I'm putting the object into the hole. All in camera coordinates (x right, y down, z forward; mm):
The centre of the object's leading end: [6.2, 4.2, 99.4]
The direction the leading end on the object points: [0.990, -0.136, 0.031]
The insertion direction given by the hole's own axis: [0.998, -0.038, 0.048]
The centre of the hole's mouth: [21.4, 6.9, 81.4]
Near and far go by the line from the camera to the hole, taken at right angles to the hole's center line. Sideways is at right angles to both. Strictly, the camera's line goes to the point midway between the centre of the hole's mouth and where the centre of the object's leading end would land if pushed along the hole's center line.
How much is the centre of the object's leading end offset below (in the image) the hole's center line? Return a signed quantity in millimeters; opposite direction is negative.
-5
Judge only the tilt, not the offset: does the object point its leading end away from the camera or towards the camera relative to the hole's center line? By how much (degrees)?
1° towards
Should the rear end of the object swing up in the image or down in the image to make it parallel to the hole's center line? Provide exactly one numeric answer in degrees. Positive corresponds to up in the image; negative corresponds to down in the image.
6
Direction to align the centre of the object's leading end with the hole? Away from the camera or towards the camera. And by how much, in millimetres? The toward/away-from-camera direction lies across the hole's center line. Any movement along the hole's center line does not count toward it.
18 mm towards
